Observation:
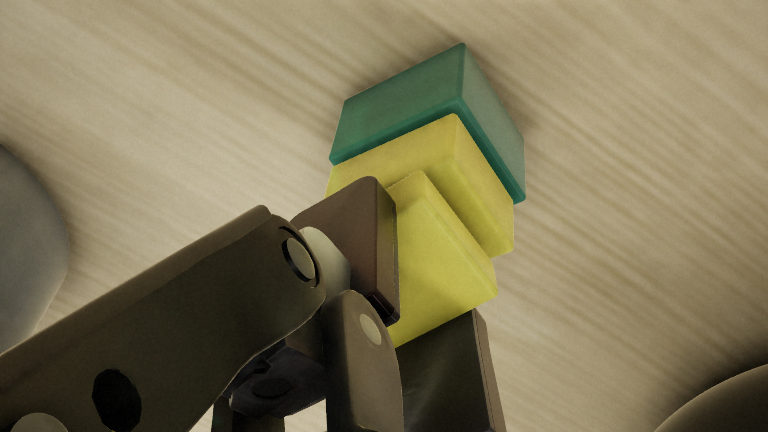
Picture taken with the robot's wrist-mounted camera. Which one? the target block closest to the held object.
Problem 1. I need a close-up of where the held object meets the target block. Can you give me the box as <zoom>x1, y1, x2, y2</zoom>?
<zoom>160, 0, 590, 430</zoom>
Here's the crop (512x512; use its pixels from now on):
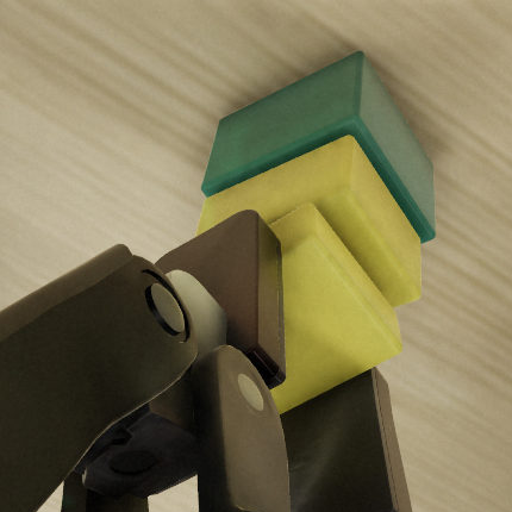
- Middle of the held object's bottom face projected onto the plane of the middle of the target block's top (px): [279, 275]
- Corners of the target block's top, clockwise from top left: [185, 255], [347, 187], [424, 300], [270, 354]
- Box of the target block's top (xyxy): [185, 187, 424, 354]
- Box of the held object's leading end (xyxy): [151, 197, 397, 392]
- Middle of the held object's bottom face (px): [275, 302]
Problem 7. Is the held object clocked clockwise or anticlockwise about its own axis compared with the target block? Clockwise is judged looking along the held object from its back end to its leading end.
Anticlockwise
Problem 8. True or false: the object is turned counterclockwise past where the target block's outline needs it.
True
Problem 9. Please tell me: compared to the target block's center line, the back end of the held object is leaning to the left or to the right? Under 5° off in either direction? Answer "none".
Right
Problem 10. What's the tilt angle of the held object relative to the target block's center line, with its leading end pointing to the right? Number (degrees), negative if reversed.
-6
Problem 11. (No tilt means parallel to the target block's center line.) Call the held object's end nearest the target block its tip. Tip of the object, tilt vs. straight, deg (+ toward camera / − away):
-8°
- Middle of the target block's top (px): [305, 278]
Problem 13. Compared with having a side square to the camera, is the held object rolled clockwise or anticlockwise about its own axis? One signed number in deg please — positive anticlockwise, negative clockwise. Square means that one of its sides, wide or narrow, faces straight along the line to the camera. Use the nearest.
32
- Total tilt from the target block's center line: 11°
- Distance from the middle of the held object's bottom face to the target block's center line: 4.6 mm
